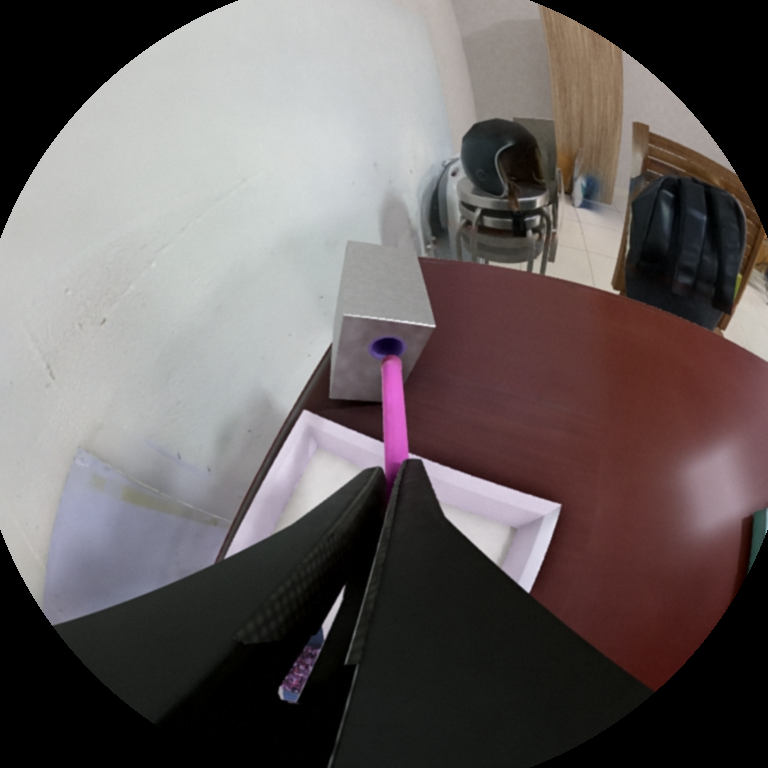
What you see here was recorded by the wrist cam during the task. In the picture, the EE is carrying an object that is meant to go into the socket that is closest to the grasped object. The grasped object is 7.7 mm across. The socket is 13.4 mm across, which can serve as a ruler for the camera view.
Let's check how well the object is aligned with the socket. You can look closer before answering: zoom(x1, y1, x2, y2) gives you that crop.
zoom(300, 310, 450, 460)
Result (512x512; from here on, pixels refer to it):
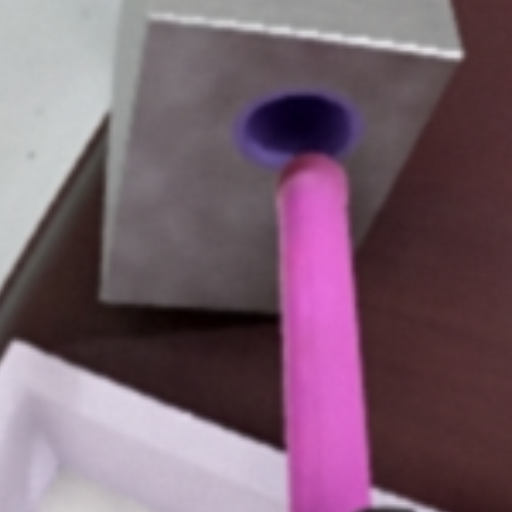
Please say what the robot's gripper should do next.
Tilt the object's back end 8° away from the viewer, pivoting on its leading end. Move the object 5 mm away from the viewer. Then guide it straight in.
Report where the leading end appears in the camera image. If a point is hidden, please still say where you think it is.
(310, 172)
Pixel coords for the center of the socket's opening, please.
(298, 131)
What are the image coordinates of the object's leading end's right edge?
(345, 169)
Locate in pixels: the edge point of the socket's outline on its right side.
(354, 126)
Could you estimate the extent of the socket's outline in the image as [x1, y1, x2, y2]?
[242, 94, 353, 165]
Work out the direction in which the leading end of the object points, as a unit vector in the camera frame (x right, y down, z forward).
[-0.03, -0.77, 0.64]
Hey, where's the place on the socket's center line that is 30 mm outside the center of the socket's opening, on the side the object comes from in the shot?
(318, 355)
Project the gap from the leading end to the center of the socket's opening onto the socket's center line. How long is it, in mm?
10 mm
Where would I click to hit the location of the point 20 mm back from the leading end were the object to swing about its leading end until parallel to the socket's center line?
(325, 333)
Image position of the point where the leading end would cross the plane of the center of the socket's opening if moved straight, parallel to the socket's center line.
(303, 103)
